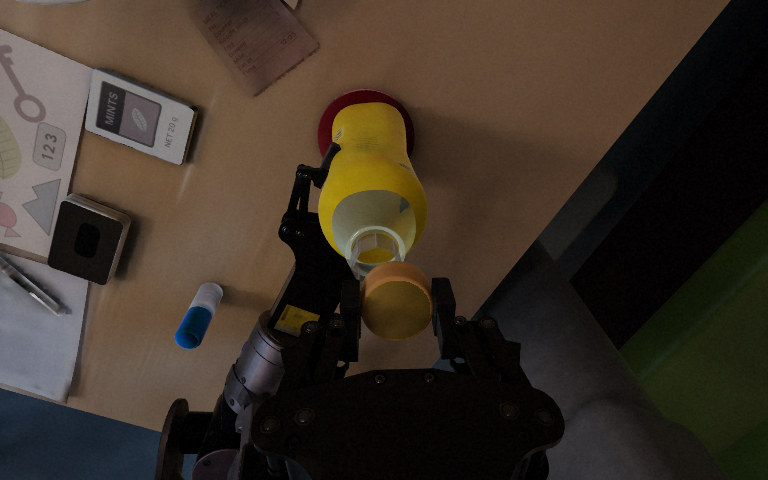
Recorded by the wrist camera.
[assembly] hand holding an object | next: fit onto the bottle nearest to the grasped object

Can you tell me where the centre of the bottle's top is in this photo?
(376, 267)
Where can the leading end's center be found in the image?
(395, 293)
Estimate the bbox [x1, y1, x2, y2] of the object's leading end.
[360, 260, 430, 323]
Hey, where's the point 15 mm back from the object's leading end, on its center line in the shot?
(397, 309)
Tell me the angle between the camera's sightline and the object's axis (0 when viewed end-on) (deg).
26.7 degrees
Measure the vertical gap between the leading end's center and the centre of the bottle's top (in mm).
26.3 mm
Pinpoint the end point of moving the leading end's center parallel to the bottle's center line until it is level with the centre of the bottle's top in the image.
(391, 261)
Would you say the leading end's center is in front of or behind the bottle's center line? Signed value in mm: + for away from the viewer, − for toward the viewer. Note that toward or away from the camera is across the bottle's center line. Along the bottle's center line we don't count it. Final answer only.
-2.9
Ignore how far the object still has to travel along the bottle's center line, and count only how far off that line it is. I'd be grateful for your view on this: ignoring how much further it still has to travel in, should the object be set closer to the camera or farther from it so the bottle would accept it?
farther
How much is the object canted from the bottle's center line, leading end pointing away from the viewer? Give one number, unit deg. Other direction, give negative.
10.6
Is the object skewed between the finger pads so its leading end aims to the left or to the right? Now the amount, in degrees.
Left, 0.1 degrees
